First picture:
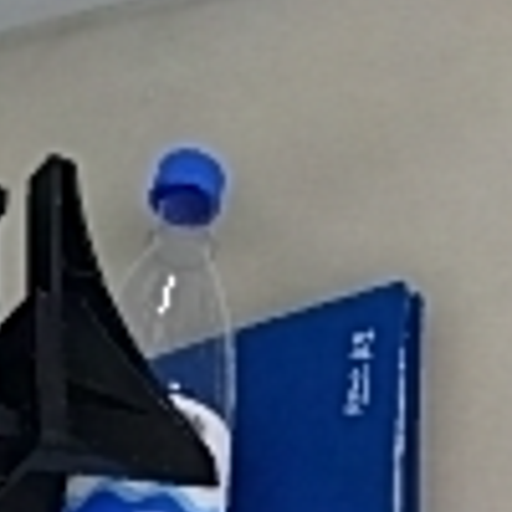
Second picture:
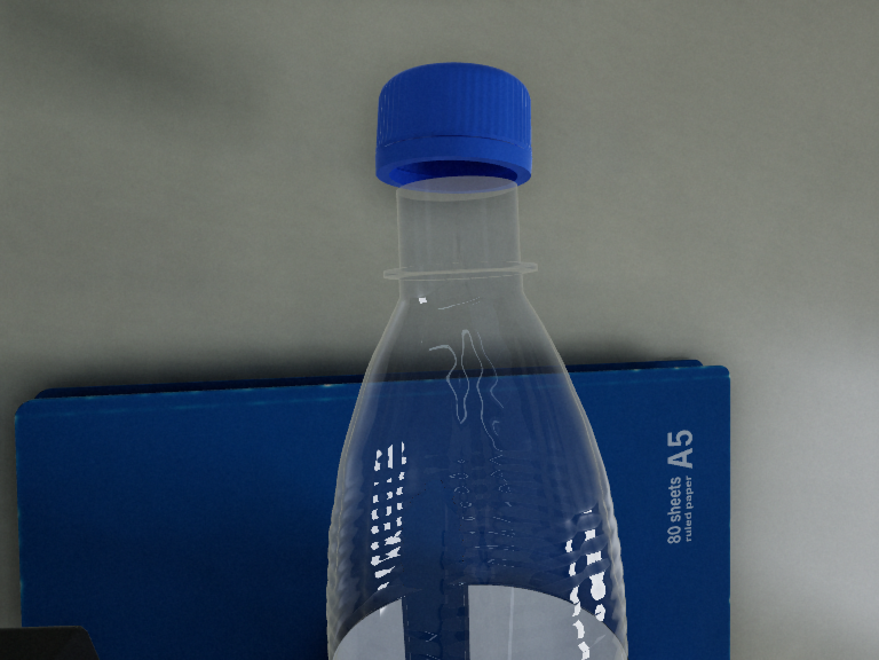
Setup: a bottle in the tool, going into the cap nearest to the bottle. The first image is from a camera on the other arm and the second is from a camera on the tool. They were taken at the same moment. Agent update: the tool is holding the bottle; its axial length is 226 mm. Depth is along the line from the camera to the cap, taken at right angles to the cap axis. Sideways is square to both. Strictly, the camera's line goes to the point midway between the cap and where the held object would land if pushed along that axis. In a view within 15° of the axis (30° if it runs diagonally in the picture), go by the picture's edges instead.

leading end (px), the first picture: (188, 210)
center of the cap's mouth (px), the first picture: (183, 204)
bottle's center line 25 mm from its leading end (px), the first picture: (178, 262)
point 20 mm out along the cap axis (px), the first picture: (173, 246)
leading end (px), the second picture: (456, 189)
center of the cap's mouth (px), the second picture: (453, 177)
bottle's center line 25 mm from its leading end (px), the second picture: (462, 310)
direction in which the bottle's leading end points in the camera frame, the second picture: [-0.05, -1.00, -0.03]
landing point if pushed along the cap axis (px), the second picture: (456, 180)
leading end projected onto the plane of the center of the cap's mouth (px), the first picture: (189, 206)

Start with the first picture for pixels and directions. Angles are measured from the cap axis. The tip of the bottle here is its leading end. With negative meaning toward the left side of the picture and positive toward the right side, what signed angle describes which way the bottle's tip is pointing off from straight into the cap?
-2°

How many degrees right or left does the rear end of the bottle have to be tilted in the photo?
2° left.

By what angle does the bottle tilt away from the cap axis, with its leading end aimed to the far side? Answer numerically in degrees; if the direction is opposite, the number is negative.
3

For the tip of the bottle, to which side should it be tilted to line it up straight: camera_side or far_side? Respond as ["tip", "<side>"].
["tip", "camera_side"]

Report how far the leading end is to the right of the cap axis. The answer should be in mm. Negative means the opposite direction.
2.6
